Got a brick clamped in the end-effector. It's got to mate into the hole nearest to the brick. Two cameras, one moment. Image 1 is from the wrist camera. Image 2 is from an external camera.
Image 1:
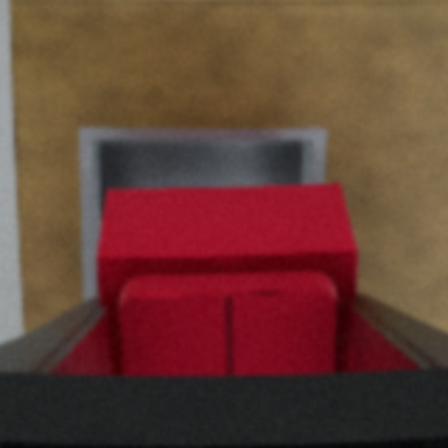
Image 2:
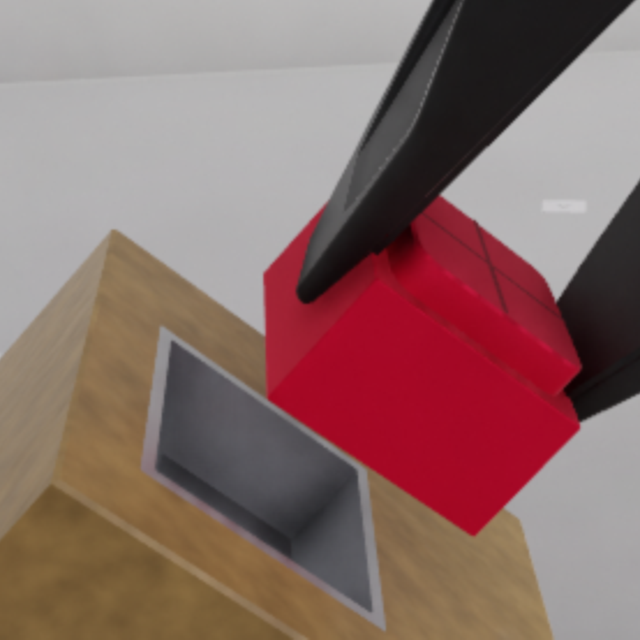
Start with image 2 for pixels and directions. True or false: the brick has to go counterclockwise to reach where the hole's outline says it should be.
False.
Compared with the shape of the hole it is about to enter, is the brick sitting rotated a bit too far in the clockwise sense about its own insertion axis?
No
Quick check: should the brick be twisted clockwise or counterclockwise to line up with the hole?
clockwise
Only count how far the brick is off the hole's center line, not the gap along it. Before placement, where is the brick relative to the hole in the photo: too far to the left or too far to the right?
It's too far to the right.
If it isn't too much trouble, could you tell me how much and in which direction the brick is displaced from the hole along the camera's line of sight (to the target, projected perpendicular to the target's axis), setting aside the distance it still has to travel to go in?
1.3 mm away from the camera
